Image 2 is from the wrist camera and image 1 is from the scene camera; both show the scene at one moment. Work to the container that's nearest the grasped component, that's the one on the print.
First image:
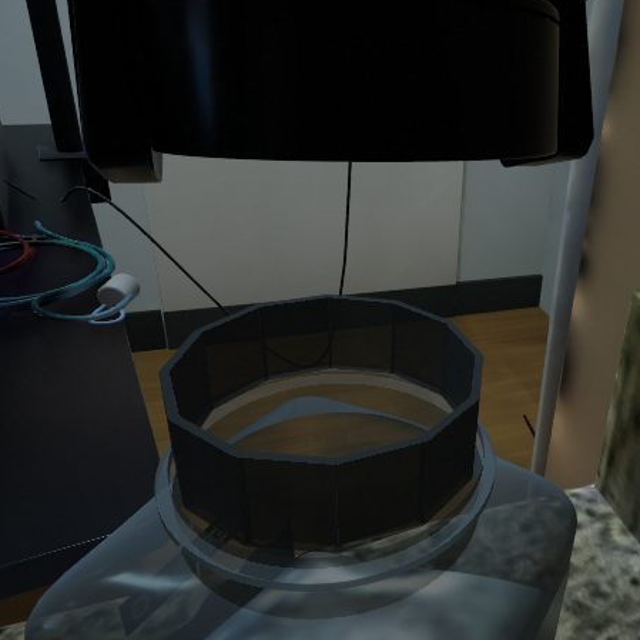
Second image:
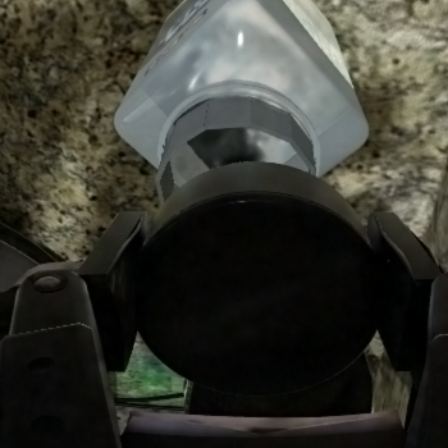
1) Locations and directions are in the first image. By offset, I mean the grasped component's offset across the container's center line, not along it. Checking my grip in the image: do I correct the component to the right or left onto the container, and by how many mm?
Left, 6 mm
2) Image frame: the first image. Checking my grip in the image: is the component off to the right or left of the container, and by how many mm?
Right, 6 mm
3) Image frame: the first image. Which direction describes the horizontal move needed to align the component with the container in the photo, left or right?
Left
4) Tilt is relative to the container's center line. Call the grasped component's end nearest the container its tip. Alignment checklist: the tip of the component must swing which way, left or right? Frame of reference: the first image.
left
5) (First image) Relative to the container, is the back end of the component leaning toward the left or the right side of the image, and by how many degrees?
Toward the left side, 2 degrees
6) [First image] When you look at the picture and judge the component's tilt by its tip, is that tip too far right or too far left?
The tip is too far right.
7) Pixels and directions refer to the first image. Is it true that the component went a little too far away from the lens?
Yes
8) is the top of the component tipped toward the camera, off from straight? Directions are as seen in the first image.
no
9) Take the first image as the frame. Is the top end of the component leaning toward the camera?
No
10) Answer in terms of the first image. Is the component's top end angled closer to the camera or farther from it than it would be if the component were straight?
It's angled farther from the camera.
